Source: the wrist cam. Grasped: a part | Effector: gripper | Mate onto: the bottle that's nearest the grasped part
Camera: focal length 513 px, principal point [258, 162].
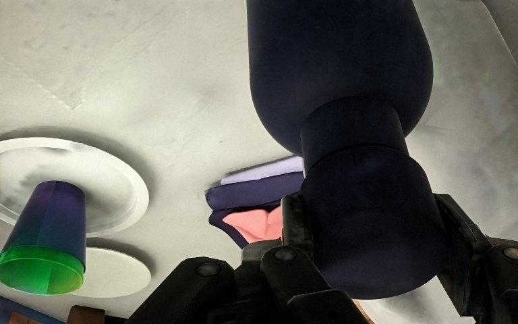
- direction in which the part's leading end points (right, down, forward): [0.00, -0.67, 0.74]
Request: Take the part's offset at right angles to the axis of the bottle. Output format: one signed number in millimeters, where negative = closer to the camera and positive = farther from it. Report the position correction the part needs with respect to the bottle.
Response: 2.3
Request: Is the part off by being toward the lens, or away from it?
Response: Toward the lens, 2.3 mm.
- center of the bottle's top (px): [358, 177]
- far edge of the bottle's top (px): [364, 205]
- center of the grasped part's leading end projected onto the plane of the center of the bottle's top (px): [358, 173]
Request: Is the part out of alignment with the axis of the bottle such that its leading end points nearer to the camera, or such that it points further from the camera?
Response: further
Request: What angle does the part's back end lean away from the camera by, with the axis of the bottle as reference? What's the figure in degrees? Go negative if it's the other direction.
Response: -10
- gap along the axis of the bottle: 8.4 mm
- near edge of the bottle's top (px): [352, 144]
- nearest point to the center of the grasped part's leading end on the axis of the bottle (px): [362, 197]
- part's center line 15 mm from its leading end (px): [369, 228]
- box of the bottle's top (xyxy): [305, 143, 412, 206]
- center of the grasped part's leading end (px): [362, 193]
